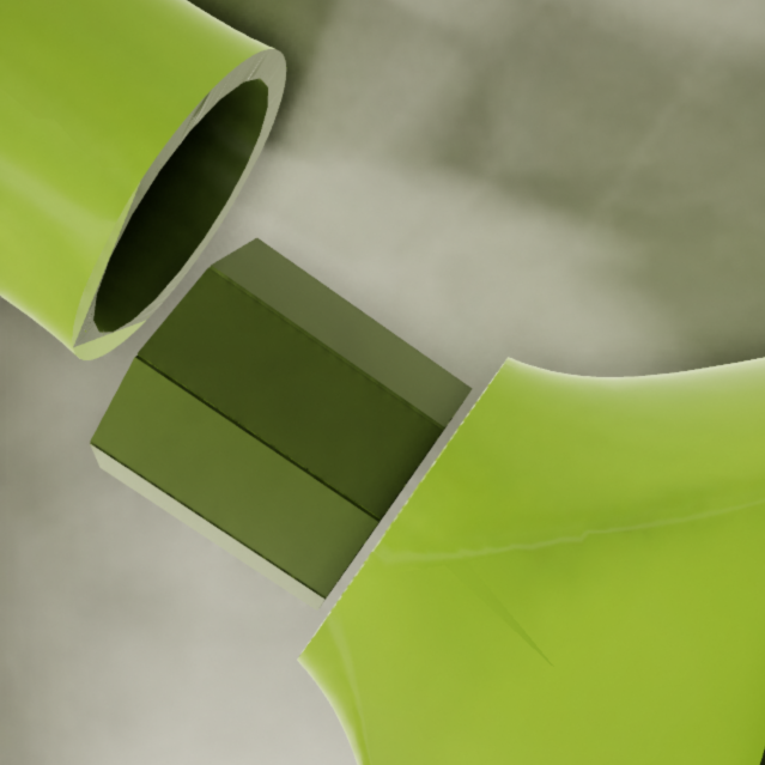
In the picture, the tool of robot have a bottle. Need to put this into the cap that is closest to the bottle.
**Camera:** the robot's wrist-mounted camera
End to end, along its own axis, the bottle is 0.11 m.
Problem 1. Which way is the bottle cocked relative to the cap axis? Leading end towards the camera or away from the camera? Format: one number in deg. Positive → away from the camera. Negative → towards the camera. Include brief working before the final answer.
Leading end at (178, 352)
30 mm back along its center line: (639, 668)
If it were straight, that would be at (647, 651)
The difference has a component of 3.3 px towards the camera
At about 4.6 px/mm, that's 3.3 / 4.6 = 0.7 mm
Its back end leans asin(0.7 / 30) = 1° that way, so its leading end points away from the camera
Answer: 1
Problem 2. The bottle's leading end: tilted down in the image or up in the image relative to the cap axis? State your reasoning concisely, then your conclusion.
Leading end at (178, 352)
30 mm back along its center line: (639, 668)
If it were straight, that would be at (647, 651)
The difference has a component of 17.4 px down in the image
At about 17.9 px/mm, that's 17.4 / 17.9 = 1.0 mm
Its back end leans asin(1.0 / 30) = 2° that way, so its leading end points up in the image
Answer: Up
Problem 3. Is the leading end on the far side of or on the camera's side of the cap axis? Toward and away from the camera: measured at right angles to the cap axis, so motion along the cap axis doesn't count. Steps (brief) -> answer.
Leading end at (178, 352), cap at (184, 208)
Gap along the axis ≈ 4.3 mm
Pushed straight in, it lands at (104, 306)
Its miss has a component of 11.7 px towards the camera
Scale that way ≈ 4.73 px/mm
Offset = 11.7 / 4.73 = 2.5 mm
Answer: Camera's side
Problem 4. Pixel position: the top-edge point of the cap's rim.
(267, 84)
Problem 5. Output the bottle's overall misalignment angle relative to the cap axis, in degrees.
2°
